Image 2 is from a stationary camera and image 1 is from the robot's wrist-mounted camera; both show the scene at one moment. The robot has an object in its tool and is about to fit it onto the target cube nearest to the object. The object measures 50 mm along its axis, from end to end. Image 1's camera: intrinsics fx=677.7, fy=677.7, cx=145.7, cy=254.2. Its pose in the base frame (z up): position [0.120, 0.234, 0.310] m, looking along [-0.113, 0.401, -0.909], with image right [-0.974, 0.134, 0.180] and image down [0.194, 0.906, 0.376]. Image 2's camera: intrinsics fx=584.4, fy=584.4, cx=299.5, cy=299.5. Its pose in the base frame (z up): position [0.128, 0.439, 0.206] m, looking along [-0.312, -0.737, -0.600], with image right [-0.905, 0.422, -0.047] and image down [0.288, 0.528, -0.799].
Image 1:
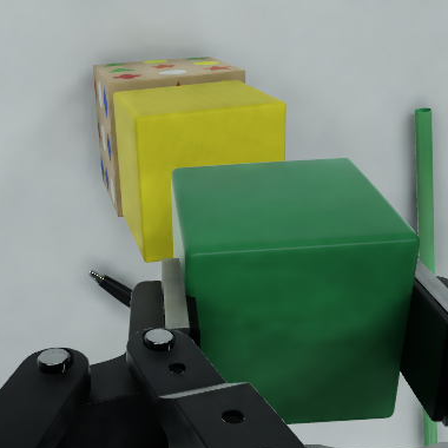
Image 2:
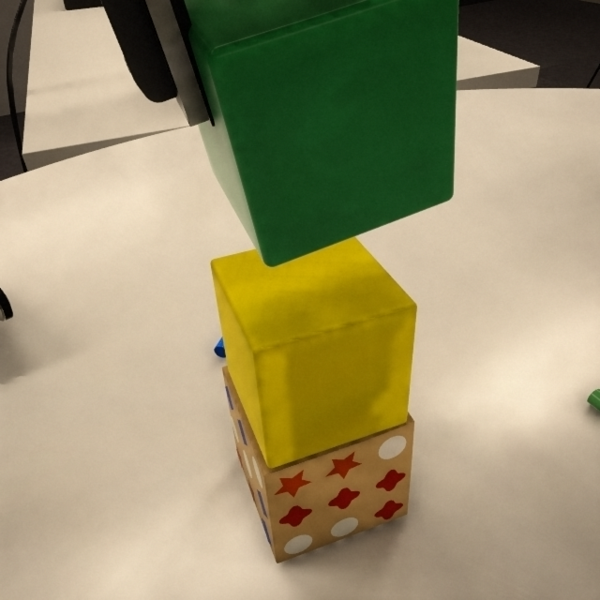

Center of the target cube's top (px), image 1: [214, 185]
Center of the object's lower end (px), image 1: [258, 241]
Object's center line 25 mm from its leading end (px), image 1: [276, 284]
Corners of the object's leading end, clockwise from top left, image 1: [170, 165], [350, 155], [336, 308], [176, 317]
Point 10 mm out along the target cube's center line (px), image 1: [222, 194]
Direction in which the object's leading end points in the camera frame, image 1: [-0.03, -0.46, 0.89]
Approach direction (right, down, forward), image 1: [-0.18, -0.38, 0.91]
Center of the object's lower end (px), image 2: [324, 187]
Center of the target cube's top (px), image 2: [306, 279]
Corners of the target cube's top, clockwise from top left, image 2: [208, 258], [346, 225], [420, 304], [253, 352]
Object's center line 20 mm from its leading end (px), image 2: [313, 116]
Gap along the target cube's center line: 33.2 mm
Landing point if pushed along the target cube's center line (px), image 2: [326, 289]
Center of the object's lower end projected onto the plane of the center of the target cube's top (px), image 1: [225, 205]

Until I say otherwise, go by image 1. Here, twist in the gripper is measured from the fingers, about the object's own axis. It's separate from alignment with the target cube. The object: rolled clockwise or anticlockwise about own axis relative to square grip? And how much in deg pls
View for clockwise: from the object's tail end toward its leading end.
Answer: 2 degrees anticlockwise

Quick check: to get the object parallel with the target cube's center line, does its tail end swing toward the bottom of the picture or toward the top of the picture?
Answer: Up

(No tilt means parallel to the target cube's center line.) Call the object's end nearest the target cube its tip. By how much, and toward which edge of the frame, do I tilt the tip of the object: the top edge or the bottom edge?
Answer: 5° toward the bottom edge

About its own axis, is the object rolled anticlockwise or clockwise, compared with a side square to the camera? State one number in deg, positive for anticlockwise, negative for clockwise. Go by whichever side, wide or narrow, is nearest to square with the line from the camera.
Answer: -21

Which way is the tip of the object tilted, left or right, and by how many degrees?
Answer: Right, 8 degrees

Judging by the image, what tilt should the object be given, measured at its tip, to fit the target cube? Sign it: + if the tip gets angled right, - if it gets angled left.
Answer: -8°

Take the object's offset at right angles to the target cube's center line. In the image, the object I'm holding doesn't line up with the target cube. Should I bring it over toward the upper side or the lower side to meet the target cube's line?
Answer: upper

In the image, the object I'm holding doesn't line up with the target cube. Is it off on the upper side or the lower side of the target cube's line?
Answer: lower
